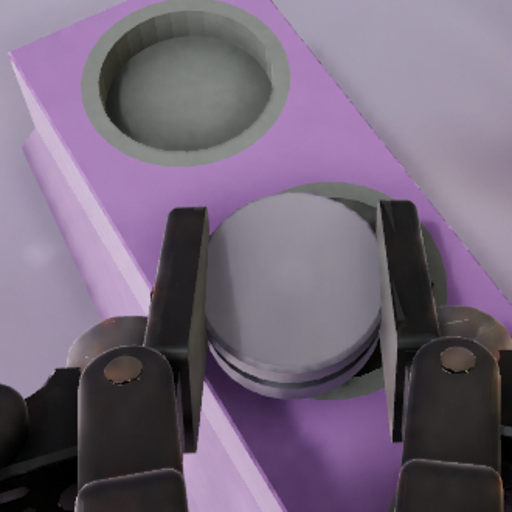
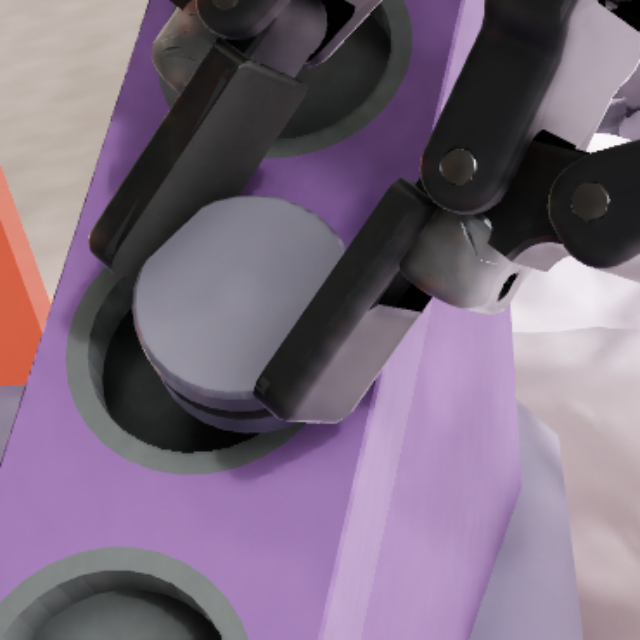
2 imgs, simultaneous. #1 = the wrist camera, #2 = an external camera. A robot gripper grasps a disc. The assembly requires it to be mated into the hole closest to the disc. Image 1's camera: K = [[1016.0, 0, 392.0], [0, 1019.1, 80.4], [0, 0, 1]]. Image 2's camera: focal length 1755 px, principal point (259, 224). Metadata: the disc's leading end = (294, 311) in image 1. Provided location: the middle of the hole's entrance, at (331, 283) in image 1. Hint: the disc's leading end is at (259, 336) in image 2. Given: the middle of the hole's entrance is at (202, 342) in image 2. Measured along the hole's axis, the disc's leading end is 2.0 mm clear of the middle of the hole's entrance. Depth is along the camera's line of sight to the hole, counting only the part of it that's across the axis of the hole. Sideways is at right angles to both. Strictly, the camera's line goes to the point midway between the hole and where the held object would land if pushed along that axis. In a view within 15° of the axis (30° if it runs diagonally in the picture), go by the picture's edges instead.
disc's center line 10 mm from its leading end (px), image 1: (293, 289)
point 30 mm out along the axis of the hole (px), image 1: (337, 210)
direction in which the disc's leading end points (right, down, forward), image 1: [-0.07, 0.58, 0.81]
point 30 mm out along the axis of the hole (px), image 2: (161, 254)
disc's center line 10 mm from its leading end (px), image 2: (248, 308)
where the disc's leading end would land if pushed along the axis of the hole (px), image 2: (261, 341)
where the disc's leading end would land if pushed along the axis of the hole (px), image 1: (294, 316)
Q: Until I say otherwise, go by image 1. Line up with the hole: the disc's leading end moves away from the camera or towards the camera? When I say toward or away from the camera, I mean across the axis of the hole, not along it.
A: away
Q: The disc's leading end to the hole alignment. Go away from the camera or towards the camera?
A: away
